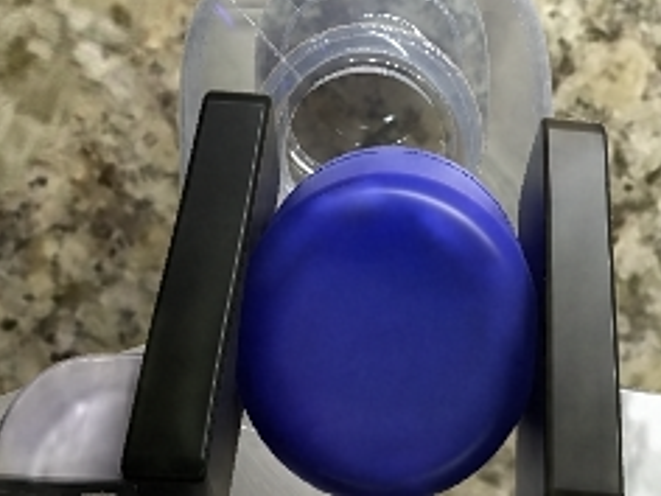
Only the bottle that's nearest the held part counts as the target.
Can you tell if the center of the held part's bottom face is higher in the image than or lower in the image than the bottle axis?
Lower
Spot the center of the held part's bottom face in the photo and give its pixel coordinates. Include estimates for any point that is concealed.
(389, 286)
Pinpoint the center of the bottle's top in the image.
(363, 161)
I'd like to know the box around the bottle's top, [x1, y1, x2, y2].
[261, 58, 464, 269]
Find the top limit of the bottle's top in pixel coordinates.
(364, 55)
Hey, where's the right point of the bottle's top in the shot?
(467, 161)
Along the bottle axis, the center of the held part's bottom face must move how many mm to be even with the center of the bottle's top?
Unclear when looking along the axis: probably 3 to 18 mm. A side view would settle it.
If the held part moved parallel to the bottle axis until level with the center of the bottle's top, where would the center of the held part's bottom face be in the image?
(389, 272)
